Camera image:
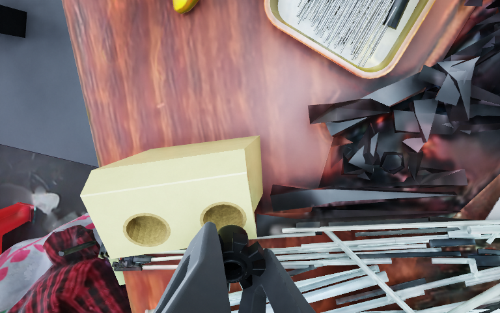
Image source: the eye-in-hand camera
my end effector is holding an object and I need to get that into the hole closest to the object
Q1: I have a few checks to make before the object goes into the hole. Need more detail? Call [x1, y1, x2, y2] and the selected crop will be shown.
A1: [170, 163, 320, 313]
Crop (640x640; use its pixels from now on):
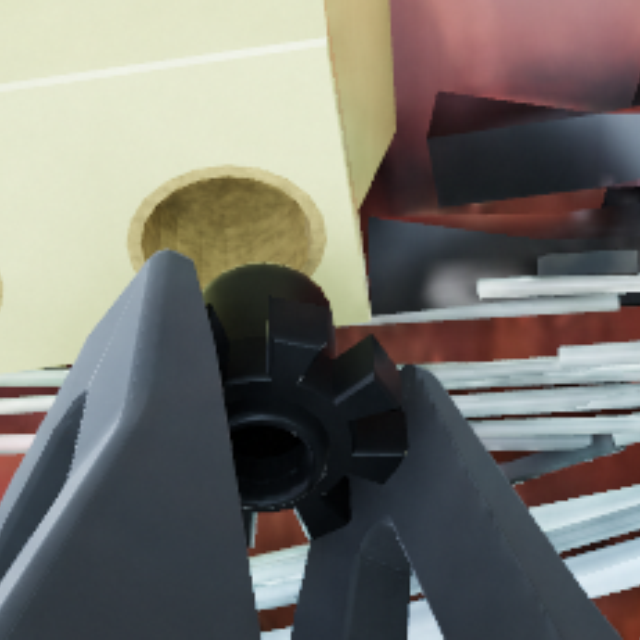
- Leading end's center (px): [262, 311]
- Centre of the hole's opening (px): [227, 242]
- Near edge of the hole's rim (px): [224, 176]
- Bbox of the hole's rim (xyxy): [141, 176, 312, 303]
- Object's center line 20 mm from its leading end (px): [261, 465]
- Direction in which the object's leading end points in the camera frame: [-0.04, -0.49, 0.87]
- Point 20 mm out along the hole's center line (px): [230, 387]
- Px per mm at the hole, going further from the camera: 7.0
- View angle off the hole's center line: 43°
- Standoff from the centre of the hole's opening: 13 mm
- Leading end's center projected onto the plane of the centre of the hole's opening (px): [258, 224]
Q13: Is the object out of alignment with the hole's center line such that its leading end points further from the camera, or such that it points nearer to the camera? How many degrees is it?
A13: Further, 4°
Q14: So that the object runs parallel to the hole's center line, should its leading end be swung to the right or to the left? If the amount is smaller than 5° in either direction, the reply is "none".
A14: none
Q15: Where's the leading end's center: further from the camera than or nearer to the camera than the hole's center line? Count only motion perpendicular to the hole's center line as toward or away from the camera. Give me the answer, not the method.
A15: Nearer
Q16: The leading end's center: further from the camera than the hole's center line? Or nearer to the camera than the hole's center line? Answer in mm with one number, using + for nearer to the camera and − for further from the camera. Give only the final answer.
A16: 2
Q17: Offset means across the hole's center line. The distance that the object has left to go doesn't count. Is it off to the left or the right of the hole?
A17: right
